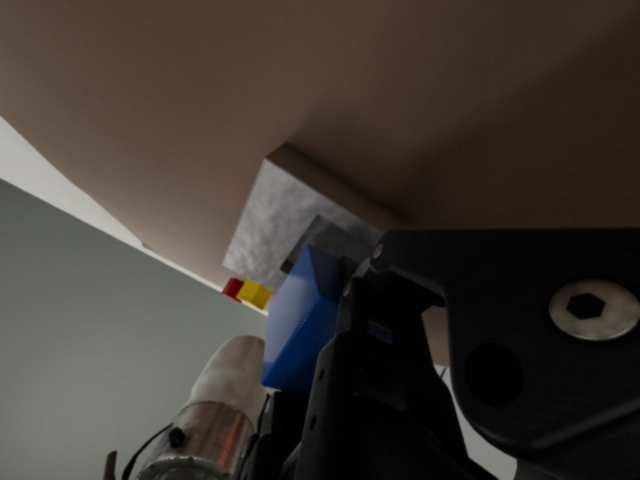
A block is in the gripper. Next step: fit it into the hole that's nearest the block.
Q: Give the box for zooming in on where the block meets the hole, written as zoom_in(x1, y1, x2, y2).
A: zoom_in(250, 160, 480, 390)
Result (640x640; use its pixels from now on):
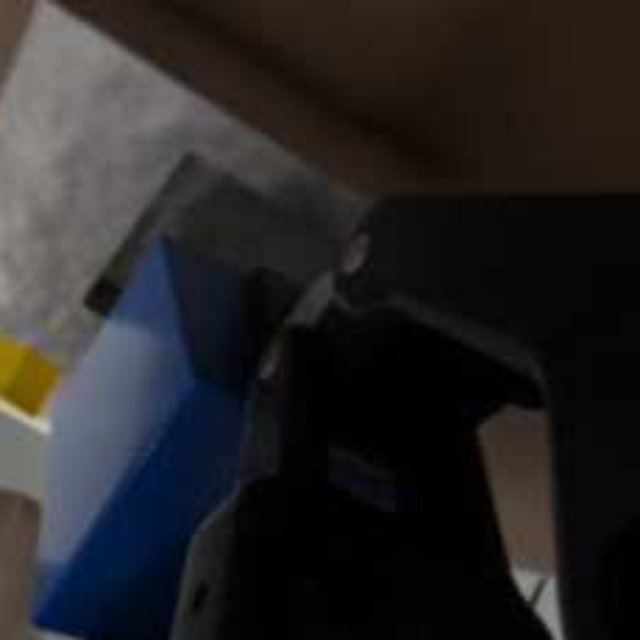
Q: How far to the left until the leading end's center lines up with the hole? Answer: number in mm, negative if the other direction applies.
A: -2.7
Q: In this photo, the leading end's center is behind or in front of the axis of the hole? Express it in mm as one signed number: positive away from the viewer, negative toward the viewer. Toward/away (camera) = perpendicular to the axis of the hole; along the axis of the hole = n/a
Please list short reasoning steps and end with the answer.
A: Leading end at (201, 366), hole at (229, 293)
Gap along the axis ≈ 13.1 mm
Pushed straight in, it lands at (210, 324)
Its miss has a component of 34.2 px away from the viewer
Scale that way ≈ 3.12 px/mm
Offset = 34.2 / 3.12 = 11.0 mm
=> 11.0
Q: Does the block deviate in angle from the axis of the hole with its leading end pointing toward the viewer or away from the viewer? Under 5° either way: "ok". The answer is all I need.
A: Away
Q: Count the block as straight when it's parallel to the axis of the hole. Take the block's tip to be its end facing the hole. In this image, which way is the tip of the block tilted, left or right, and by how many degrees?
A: Left, 16 degrees
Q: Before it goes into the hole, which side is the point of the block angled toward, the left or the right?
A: It's angled toward the left.
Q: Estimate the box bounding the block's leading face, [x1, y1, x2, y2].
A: [50, 228, 350, 479]
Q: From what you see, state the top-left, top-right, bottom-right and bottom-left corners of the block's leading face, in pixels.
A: (159, 228), (350, 320), (236, 479), (50, 412)
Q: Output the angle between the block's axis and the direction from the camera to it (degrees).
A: 36°
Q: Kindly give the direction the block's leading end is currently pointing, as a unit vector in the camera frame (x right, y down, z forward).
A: [-0.14, -0.37, 0.92]
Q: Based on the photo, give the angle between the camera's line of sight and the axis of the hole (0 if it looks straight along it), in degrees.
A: 42°
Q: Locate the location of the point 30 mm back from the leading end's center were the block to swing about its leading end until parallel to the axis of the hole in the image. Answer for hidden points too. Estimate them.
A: (174, 491)
